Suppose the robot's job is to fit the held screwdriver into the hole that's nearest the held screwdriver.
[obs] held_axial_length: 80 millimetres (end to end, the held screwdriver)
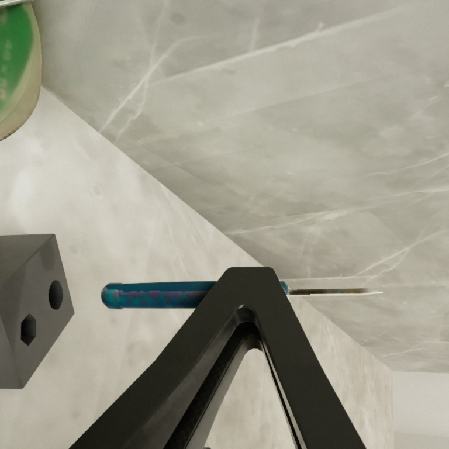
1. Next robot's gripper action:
Tilt the held screwdriver's rear end 4.0° away from the camera, pivoting on its leading end. Then guide it straight in.
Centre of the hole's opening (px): (55,295)
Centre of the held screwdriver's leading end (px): (103,295)
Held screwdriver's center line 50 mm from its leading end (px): (269,293)
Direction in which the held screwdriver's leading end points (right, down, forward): [-0.98, 0.04, 0.20]
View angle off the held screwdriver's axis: 64.2°
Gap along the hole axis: 15.3 mm
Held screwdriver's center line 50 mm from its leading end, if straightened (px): (270,293)
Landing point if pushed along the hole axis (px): (55,296)
